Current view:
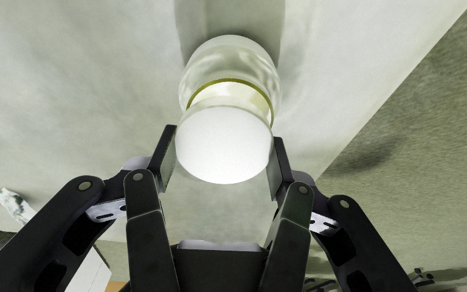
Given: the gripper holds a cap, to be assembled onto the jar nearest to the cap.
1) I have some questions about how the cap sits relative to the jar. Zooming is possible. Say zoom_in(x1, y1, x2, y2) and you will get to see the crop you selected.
zoom_in(130, 30, 320, 220)
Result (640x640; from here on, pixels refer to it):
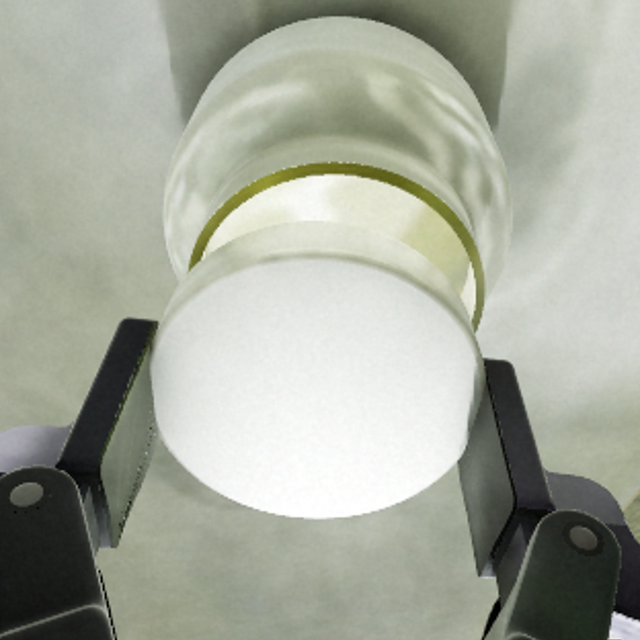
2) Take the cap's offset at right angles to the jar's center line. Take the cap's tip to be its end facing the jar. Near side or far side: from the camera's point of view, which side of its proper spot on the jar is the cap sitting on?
Far side
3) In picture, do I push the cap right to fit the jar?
Yes
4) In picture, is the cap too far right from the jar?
No
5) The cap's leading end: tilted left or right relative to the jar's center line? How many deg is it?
Left, 1°
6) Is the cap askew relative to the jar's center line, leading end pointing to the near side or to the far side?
Far side
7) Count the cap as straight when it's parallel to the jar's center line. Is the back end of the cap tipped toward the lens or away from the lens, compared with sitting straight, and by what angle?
Toward the lens, 4°
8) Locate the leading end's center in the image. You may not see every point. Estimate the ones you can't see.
[318, 368]
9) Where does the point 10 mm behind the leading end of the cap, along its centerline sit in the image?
[317, 399]
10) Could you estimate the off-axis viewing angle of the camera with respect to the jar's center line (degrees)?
35°
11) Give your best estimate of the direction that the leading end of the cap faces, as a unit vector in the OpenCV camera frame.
[-0.01, -0.61, 0.79]
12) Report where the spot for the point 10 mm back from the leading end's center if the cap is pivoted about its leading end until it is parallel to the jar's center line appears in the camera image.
[316, 402]
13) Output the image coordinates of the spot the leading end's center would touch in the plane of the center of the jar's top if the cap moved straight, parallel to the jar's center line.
[319, 351]
